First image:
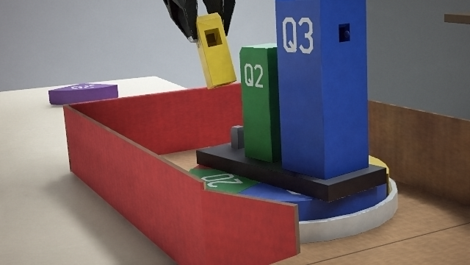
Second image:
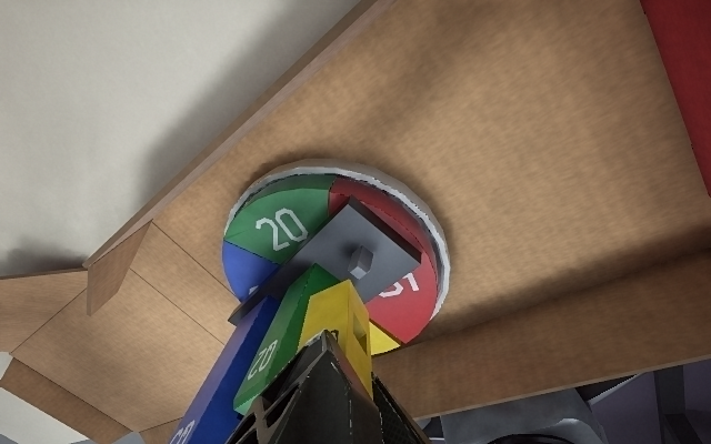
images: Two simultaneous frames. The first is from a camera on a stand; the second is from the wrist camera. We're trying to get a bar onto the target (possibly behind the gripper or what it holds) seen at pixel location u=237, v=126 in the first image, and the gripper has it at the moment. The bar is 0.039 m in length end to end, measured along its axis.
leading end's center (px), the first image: (222, 85)
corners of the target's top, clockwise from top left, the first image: (230, 126), (238, 125), (245, 126), (236, 128)
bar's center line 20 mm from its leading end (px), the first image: (213, 50)
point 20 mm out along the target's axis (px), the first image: (235, 91)
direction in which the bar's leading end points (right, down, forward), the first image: [0.25, 0.97, -0.01]
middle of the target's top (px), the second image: (358, 273)
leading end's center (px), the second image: (339, 304)
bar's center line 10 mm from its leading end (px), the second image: (338, 323)
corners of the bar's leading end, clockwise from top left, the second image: (309, 295), (349, 278), (369, 313), (330, 329)
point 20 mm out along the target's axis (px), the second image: (348, 311)
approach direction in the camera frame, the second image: [0.18, -0.53, 0.83]
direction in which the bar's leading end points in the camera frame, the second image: [0.00, -0.33, 0.94]
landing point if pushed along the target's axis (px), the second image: (353, 258)
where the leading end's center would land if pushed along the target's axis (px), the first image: (224, 127)

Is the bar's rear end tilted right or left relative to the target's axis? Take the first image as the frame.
left

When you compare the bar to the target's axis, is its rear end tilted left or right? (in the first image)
left

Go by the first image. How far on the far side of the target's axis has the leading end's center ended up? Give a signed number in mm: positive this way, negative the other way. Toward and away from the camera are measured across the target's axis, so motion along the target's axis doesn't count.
-0.2

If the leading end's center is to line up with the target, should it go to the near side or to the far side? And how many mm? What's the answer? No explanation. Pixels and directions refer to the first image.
0.2 mm to the far side

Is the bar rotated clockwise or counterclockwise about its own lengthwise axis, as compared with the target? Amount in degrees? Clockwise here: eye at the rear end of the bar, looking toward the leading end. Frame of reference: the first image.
22 degrees clockwise

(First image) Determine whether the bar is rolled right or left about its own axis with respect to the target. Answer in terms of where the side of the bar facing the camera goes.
left

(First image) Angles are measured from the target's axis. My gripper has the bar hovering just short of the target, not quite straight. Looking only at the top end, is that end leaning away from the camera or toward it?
Away from the camera.

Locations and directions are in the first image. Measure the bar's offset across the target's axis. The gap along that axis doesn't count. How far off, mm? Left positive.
7.3 mm

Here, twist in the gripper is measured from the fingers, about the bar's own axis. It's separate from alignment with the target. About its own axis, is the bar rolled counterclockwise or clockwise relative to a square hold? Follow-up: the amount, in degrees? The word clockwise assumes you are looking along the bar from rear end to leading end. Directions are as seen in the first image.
13 degrees clockwise

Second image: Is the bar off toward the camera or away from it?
toward

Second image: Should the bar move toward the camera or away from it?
away

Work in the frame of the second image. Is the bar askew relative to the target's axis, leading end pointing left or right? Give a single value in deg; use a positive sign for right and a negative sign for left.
-7

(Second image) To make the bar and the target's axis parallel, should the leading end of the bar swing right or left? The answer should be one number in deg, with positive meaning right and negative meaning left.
7
